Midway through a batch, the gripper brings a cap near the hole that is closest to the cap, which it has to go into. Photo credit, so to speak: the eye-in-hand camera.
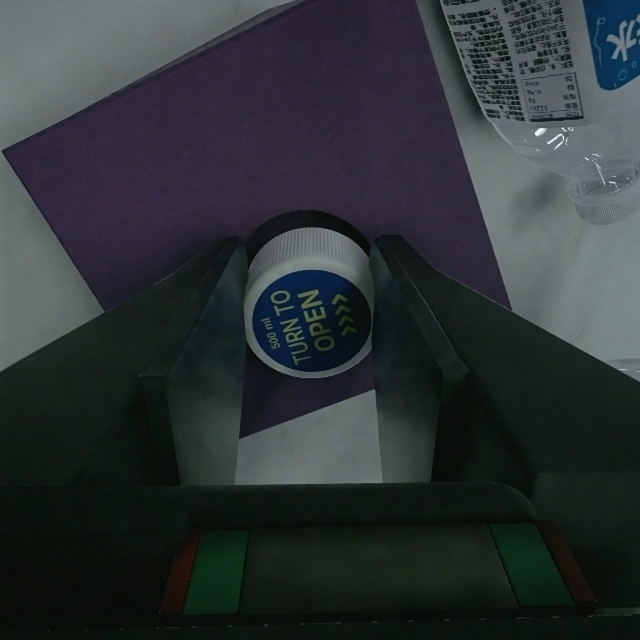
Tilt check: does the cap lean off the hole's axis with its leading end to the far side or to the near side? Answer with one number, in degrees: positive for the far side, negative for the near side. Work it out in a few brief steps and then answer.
Leading end at [311, 288]
10 mm back along its center line: [311, 309]
If it were straight, that would be at [311, 305]
The difference has a component of 4.7 px to the far side
At about 4.25 px/mm, that's 4.7 / 4.25 = 1.1 mm
Its back end leans asin(1.1 / 10) = 6° that way, so its leading end points to the near side
So: -6
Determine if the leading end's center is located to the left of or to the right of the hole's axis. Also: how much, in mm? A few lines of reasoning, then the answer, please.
Leading end at [311, 288], hole at [306, 281]
Gap along the axis ≈ 4.1 mm
Pushed straight in, it lands at [311, 282]
Its miss has a component of 4.9 px right
Scale that way ≈ 4.18 px/mm
Offset = 4.9 / 4.18 = 1.2 mm
So: 1.2 mm right
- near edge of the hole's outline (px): [307, 209]
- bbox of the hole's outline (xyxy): [234, 210, 378, 345]
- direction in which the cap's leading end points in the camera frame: [-0.02, -0.51, 0.86]
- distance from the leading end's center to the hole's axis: 1.2 mm
